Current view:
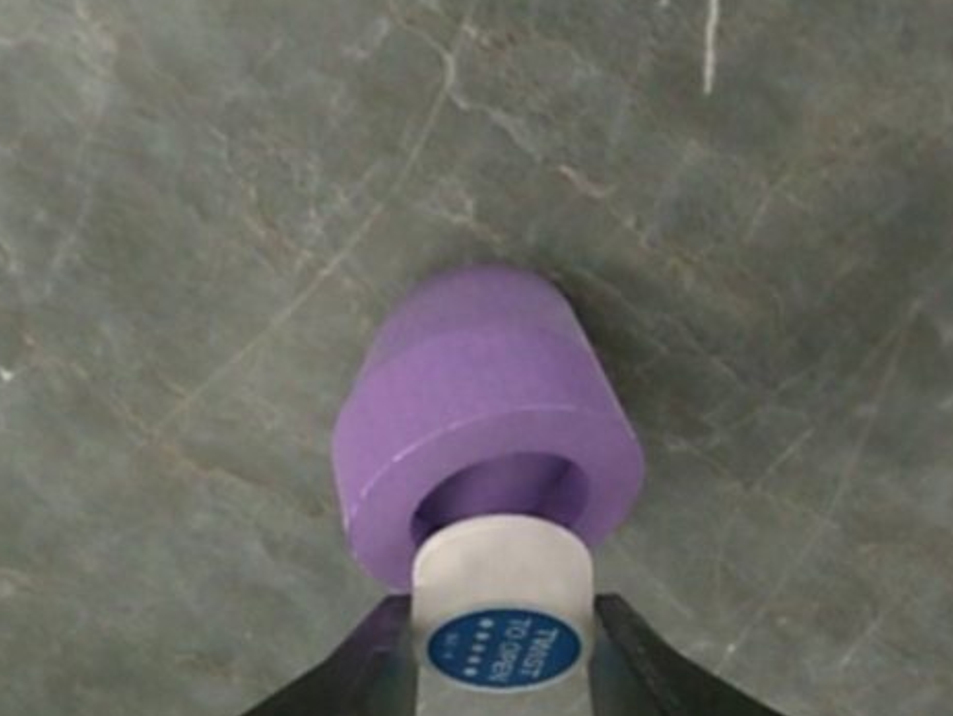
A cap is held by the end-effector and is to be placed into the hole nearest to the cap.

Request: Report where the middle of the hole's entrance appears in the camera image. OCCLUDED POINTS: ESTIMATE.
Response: [501, 513]
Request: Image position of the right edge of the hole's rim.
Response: [590, 484]
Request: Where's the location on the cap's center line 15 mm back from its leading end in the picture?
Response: [504, 647]
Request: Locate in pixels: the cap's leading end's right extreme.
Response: [590, 559]
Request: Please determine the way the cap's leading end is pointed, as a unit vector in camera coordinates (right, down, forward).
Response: [-0.02, -0.72, 0.69]
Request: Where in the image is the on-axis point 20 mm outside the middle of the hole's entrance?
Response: [534, 611]
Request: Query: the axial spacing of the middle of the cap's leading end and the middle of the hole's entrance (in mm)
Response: 8.7 mm
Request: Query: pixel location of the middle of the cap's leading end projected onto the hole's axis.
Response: [515, 554]
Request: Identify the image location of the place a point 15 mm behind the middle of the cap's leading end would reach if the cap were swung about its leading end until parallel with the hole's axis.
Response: [527, 647]
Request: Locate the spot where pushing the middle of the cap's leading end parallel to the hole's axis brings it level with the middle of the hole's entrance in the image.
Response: [489, 530]
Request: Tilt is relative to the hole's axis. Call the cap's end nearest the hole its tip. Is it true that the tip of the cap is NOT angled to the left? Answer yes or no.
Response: yes
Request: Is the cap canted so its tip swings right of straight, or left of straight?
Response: Right
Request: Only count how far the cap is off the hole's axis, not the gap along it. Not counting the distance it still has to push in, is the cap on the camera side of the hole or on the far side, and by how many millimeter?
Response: On the far side, 3.9 mm.
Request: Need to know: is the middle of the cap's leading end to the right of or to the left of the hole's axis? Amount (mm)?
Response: Left, 2.9 mm
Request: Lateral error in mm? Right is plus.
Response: -2.9 mm
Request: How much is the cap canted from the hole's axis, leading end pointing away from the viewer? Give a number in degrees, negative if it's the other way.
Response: 7
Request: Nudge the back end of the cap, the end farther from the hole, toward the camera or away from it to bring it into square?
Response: Away from it
